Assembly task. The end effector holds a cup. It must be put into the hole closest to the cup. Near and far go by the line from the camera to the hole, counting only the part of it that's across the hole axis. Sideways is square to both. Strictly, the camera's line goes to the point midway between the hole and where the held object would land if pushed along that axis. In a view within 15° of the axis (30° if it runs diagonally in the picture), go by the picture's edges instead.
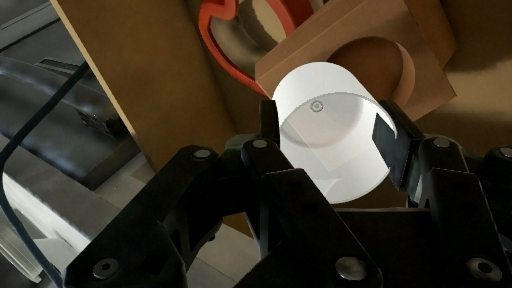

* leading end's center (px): (316, 105)
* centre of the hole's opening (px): (365, 85)
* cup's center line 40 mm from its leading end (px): (331, 142)
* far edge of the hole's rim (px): (383, 122)
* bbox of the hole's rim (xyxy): [317, 36, 415, 128]
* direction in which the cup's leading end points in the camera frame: [0.00, -0.45, 0.89]
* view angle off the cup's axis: 22.7 deg
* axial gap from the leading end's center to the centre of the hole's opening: 3.9 mm
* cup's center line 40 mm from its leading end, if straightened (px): (331, 147)
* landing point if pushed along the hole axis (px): (315, 102)
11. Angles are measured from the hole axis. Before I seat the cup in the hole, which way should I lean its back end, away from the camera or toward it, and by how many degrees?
Away from the camera, by 3.3 degrees.
